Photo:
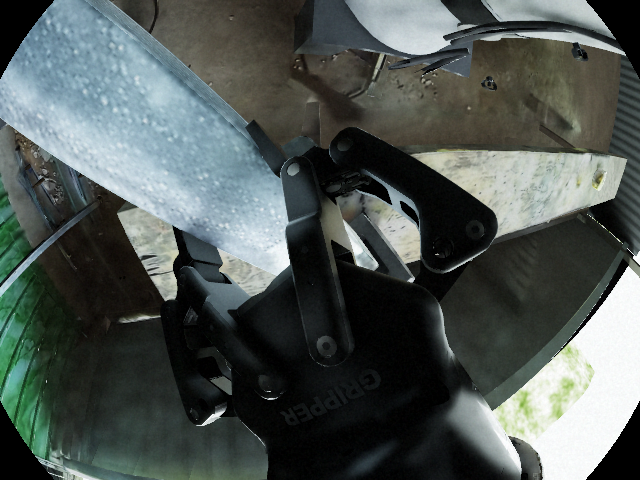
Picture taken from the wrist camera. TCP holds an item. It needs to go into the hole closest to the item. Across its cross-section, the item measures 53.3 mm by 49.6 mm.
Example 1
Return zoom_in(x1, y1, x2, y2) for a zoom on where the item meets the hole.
zoom_in(90, 60, 420, 390)
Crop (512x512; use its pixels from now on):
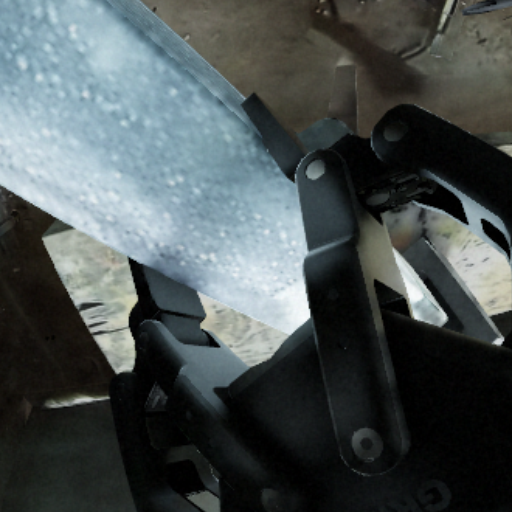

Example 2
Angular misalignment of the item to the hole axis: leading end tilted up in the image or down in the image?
down

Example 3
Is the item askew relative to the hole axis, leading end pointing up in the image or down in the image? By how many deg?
down, 8°

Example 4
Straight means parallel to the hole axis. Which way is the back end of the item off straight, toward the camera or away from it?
Away from the camera, by 4°.
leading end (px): (393, 316)
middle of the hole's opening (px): (411, 323)
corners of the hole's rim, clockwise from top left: (363, 318), (422, 269), (465, 328), (399, 378)
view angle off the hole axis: 24°
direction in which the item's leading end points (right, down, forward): [0.50, 0.39, 0.77]

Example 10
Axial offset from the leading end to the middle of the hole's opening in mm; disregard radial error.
Unclear from this far: roughly 5 to 32 mm. A closer look would settle it.
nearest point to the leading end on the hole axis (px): (394, 316)
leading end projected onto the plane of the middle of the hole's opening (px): (410, 322)
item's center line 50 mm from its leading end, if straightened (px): (351, 299)
